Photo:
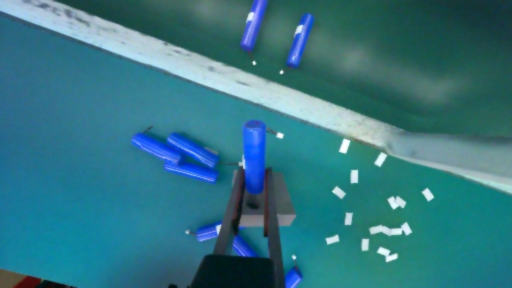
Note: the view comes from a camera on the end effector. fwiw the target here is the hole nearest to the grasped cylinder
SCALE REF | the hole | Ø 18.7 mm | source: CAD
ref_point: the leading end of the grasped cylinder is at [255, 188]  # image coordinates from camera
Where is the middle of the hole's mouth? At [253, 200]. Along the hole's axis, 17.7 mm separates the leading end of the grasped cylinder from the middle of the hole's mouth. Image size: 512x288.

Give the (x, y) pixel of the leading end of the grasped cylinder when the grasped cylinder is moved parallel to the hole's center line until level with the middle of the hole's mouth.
[251, 199]
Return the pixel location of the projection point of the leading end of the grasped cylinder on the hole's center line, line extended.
[257, 189]
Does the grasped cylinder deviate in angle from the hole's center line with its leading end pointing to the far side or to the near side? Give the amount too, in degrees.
Near side, 2.6 degrees
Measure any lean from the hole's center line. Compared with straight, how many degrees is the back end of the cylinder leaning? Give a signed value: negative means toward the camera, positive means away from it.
+2.6°
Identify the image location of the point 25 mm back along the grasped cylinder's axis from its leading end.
[254, 167]
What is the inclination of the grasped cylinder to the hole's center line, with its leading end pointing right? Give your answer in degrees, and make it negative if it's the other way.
12.3
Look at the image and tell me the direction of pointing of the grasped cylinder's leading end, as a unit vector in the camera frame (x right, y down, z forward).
[0.01, 0.87, 0.50]
